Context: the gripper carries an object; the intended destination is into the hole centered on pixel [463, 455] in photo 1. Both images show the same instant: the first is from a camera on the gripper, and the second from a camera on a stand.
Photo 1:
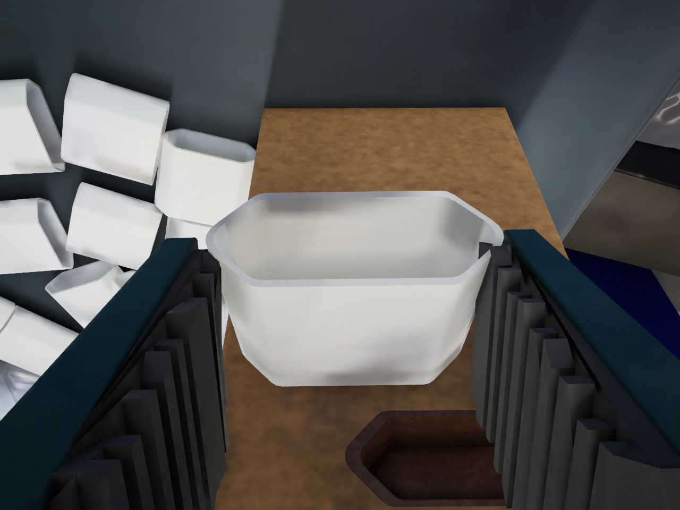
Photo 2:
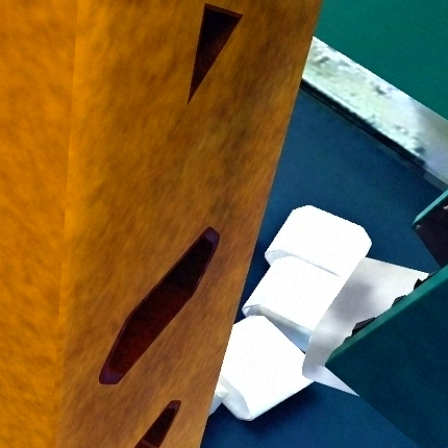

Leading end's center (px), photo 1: (351, 347)
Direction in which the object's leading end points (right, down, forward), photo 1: [0.00, 0.55, 0.84]
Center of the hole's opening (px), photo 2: (163, 304)
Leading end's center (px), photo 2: (337, 315)
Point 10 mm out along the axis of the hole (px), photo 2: (207, 328)
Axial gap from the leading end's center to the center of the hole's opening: 29 mm
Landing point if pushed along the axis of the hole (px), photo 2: (214, 253)
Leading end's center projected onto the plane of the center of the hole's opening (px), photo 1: (349, 441)

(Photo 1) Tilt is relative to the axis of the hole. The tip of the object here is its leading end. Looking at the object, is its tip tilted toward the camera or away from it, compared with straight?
away

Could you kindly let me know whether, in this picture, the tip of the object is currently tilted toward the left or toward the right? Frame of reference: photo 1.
The tip is tilted toward the left.

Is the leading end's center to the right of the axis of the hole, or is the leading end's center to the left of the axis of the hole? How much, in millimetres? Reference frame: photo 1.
22 mm left

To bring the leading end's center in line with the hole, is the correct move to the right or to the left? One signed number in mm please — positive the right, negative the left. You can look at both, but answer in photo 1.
22

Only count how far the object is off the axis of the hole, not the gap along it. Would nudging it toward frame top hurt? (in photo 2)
Yes
